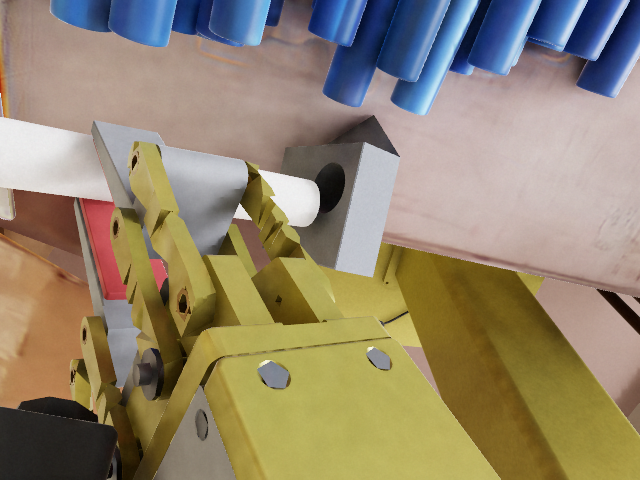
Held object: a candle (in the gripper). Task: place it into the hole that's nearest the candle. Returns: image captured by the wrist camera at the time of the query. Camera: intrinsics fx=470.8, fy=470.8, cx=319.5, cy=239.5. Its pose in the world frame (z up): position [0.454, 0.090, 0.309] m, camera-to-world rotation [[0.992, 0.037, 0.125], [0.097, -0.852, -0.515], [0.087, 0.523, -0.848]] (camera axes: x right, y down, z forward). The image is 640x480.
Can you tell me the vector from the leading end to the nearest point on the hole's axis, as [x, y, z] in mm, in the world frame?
[4.3, 10.3, -1.1]

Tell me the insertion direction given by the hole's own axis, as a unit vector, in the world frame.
[0.86, -0.39, -0.33]

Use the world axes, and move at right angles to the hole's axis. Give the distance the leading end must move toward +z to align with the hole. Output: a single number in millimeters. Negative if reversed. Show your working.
Move toward the bottom of the picture ≈ -10.5 mm, along [-0.25, -0.88, 0.40]
Move further from the camera ≈ -3.7 mm, along [-0.45, -0.26, -0.85]
z: -10.5 × 0.4 + -3.7 × -0.85 = -1.1 mm
Answer: -1.1

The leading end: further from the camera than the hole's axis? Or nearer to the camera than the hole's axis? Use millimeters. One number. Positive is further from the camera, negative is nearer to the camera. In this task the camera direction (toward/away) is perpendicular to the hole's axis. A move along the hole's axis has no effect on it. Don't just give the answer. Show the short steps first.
Leading end at [307, 203], hole at [327, 187]
Gap along the axis ≈ 6.5 mm
Pushed straight in, it lands at [317, 206]
Its miss has a component of 4.2 px further from the camera
Scale that way ≈ 1.15 px/mm
Offset = 4.2 / 1.15 = 3.7 mm
Answer: 3.7

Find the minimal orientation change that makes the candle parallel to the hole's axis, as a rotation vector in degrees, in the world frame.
[-3, -2, -5]

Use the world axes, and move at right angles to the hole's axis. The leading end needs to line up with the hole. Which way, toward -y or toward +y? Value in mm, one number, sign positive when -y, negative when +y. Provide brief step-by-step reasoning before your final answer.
Move toward the bottom of the picture ≈ -10.5 mm, along [-0.25, -0.88, 0.40]
Move further from the camera ≈ -3.7 mm, along [-0.45, -0.26, -0.85]
y: -10.5 × -0.88 + -3.7 × -0.26 = 10.2 mm
Answer: -10.2

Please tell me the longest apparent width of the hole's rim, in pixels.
53

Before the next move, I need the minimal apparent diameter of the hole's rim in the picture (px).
30

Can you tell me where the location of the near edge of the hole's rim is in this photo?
[343, 192]

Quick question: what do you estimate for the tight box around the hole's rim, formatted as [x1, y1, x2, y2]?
[311, 162, 345, 213]

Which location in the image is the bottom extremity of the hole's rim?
[320, 213]

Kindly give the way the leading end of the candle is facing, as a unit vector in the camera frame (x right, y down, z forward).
[0.80, 0.09, 0.59]

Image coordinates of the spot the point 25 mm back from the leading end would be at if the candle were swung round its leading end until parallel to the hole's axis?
[264, 191]

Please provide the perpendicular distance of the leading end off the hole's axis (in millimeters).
11.2
